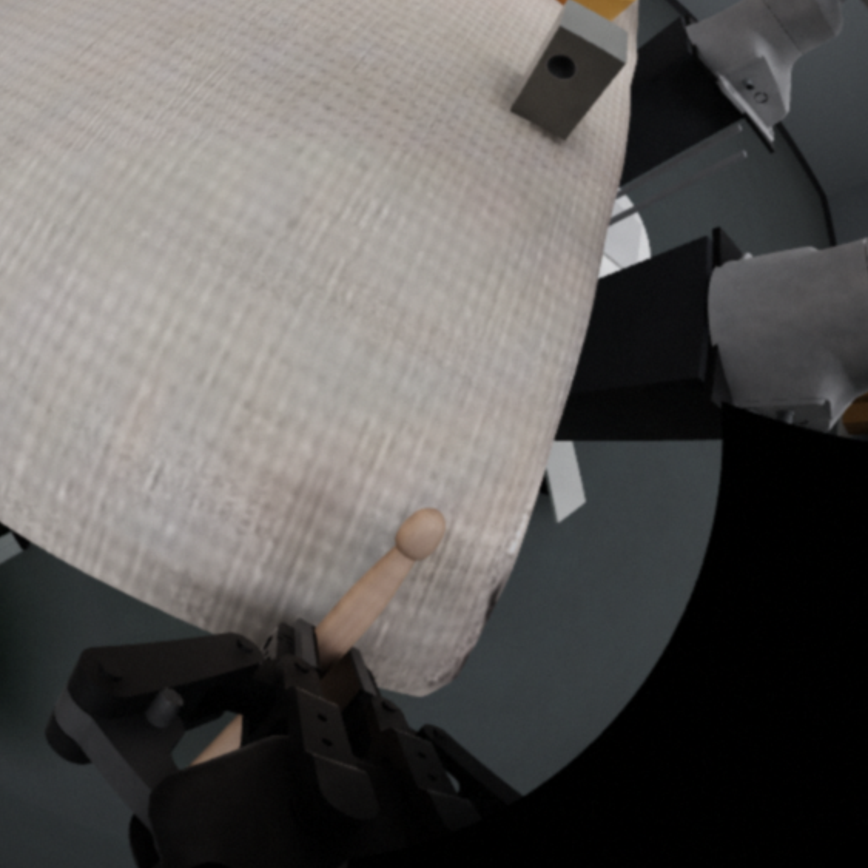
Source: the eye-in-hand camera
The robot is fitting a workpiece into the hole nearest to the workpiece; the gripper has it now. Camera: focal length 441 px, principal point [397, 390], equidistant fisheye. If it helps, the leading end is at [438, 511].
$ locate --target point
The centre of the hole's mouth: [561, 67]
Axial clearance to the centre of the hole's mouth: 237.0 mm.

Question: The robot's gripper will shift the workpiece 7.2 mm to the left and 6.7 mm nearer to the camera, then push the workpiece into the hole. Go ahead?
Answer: Not yet. Swing the workpiece's tail end 17° to the right and 11° nearer to the camera, pivoting on its leading end. Then make that move, and slide it straight in.
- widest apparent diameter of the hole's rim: 30 px
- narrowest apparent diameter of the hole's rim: 23 px
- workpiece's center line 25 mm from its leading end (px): [394, 567]
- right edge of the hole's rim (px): [575, 71]
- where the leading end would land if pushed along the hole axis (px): [571, 79]
